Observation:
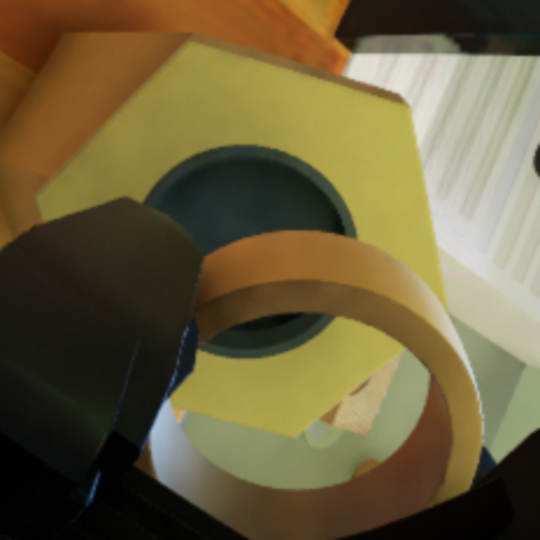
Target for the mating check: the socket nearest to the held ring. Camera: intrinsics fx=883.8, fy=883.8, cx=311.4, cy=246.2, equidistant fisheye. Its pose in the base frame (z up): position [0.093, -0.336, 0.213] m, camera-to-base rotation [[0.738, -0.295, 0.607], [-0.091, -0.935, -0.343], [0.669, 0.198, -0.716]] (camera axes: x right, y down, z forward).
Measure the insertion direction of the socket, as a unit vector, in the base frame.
[0.64, 0.00, -0.77]
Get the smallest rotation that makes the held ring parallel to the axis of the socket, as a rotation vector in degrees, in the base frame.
[0, 1, 0]
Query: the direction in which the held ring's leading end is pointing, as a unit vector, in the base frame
[0.65, 0.00, -0.76]
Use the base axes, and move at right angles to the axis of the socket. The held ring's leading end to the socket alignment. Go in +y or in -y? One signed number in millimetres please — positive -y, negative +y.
+9
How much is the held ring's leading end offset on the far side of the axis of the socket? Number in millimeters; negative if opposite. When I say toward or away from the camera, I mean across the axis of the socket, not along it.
-11
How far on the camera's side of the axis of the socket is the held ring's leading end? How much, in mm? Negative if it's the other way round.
+11
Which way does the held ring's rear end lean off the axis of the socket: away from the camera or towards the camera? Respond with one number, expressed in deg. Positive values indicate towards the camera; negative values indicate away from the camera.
0
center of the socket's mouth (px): [244, 256]
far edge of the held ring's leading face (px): [293, 512]
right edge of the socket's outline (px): [347, 259]
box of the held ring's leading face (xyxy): [137, 228, 459, 511]
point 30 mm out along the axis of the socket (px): [238, 318]
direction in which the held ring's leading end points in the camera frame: [-0.03, -0.35, 0.94]
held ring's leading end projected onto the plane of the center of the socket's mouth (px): [289, 208]
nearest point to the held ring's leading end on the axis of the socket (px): [227, 452]
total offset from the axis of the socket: 14 mm
